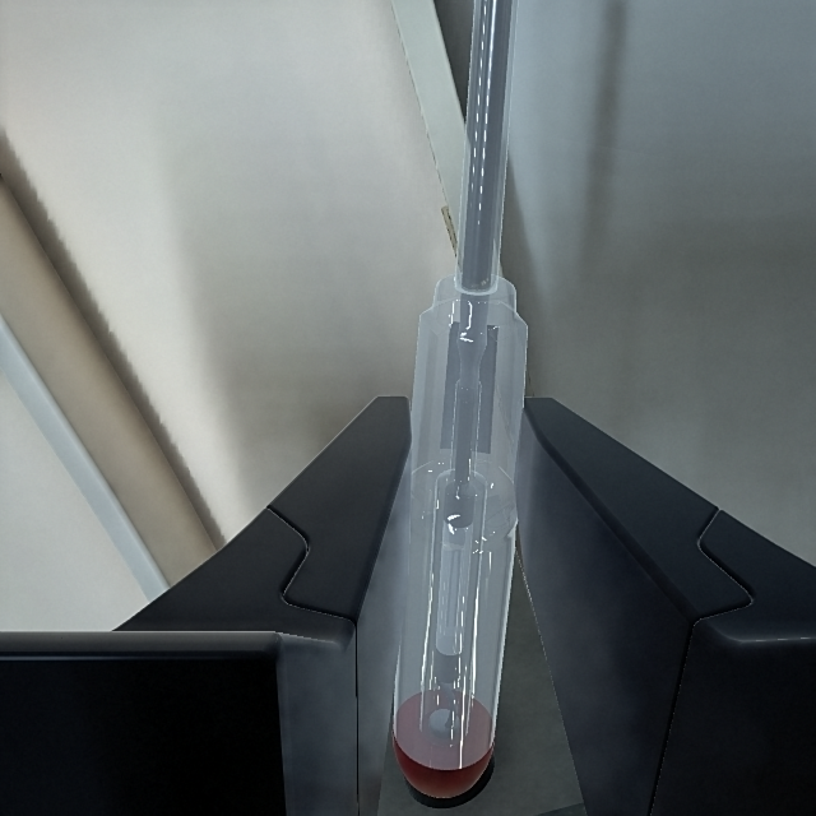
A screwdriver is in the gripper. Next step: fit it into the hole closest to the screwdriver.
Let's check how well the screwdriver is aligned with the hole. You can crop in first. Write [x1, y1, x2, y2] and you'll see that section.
[150, 386, 580, 816]
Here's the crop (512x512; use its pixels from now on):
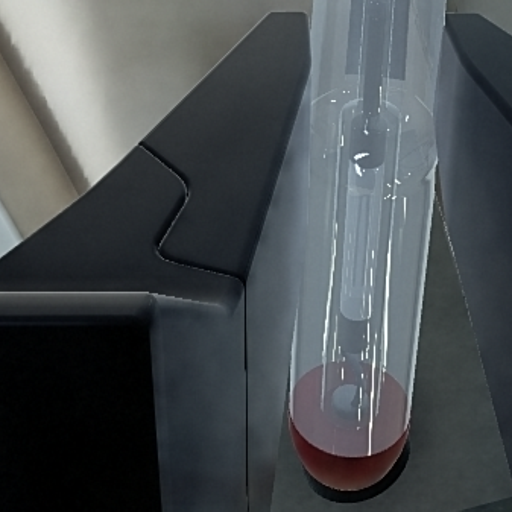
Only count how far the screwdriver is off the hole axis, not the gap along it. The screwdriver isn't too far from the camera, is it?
No, it isn't.
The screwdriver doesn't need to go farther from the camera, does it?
Yes, it does.
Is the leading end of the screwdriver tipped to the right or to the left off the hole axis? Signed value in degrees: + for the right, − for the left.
-18
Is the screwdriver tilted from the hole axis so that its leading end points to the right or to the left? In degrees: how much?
left, 18°
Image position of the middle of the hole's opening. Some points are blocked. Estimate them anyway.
(355, 450)
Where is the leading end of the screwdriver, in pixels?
(346, 453)
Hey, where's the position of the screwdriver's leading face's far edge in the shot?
(330, 415)
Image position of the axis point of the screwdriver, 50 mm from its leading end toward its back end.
(369, 130)
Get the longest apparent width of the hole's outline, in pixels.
114 px
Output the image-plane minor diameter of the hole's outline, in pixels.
95 px
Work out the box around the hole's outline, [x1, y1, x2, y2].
[301, 402, 409, 503]
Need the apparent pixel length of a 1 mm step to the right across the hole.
7.0
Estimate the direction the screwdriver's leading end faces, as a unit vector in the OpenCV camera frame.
[-0.03, 0.87, 0.49]
